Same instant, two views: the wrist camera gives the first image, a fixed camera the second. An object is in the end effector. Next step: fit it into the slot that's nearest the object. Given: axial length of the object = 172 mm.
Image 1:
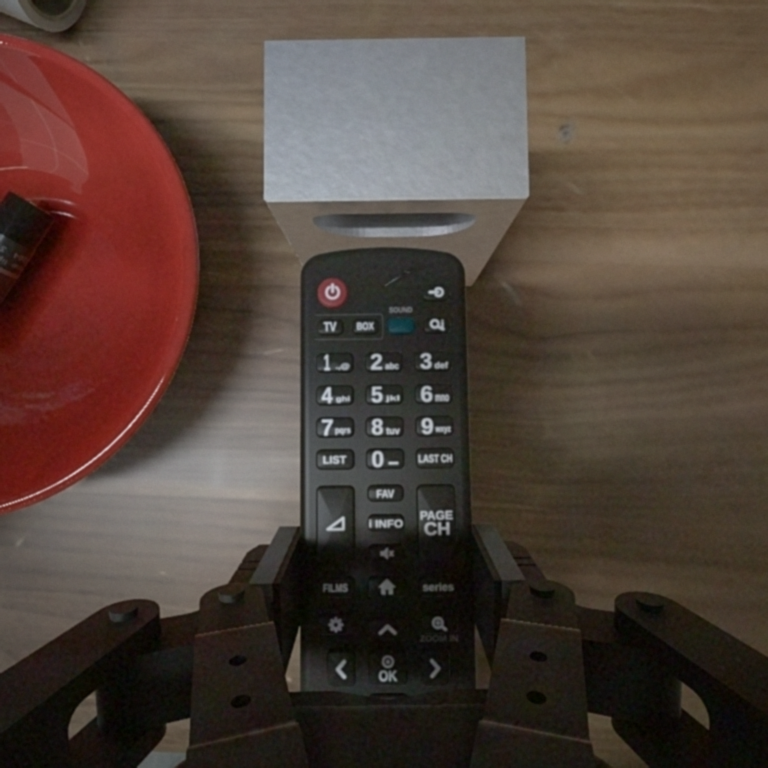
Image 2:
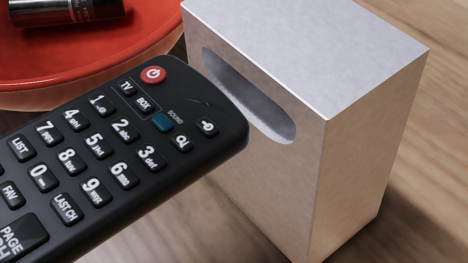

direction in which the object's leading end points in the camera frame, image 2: [0.77, -0.52, 0.38]
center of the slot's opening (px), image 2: (246, 99)
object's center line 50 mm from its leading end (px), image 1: (385, 431)
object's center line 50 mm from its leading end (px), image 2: (75, 183)

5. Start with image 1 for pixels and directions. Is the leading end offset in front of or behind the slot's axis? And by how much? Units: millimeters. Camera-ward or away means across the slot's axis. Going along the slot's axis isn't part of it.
in front, 5.8 mm
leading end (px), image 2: (216, 94)
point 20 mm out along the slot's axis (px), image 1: (395, 293)
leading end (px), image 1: (382, 251)
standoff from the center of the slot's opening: 9.2 mm
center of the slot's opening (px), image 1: (394, 225)
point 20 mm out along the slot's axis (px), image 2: (196, 130)
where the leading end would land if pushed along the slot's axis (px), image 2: (238, 80)
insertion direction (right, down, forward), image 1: [-0.01, -1.00, 0.06]
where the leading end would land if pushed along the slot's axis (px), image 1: (382, 218)

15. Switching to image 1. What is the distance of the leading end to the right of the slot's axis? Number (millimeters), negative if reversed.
-3.4

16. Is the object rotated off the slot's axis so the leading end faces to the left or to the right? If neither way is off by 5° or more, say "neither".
neither

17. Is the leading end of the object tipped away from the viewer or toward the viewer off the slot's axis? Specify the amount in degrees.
toward, 1°
